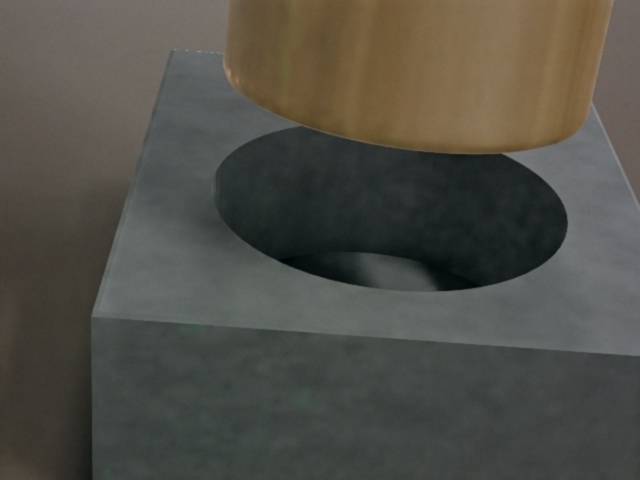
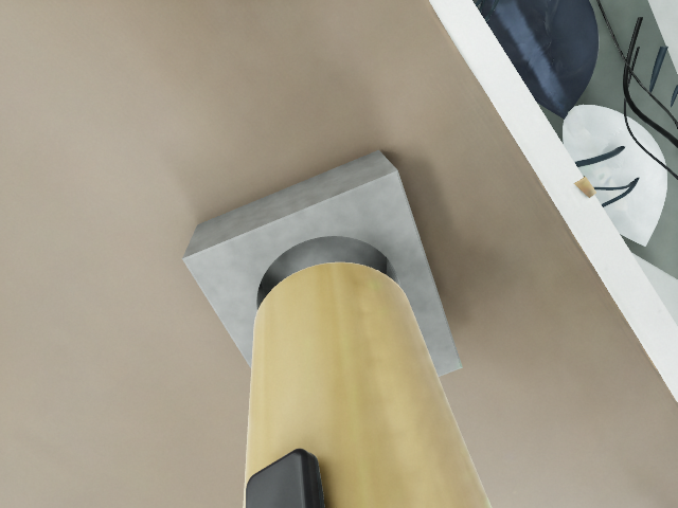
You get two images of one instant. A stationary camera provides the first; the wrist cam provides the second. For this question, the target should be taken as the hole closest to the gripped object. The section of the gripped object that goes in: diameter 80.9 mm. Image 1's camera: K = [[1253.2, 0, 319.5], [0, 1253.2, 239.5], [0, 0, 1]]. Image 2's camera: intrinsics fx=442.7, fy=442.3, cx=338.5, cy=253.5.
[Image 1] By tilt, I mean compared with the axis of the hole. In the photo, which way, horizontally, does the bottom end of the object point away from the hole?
Left

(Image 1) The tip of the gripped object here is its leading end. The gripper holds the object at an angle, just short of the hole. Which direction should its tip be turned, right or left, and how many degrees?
Right, 2 degrees

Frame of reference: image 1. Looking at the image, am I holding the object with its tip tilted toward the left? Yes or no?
Yes

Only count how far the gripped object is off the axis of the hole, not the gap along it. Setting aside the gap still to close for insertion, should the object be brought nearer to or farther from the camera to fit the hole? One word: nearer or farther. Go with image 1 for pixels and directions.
farther

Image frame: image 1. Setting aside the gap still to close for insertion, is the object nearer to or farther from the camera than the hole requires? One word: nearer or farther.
nearer

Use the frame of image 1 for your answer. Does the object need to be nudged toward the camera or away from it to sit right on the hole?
Away from it

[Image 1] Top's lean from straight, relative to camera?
6° away from the camera.
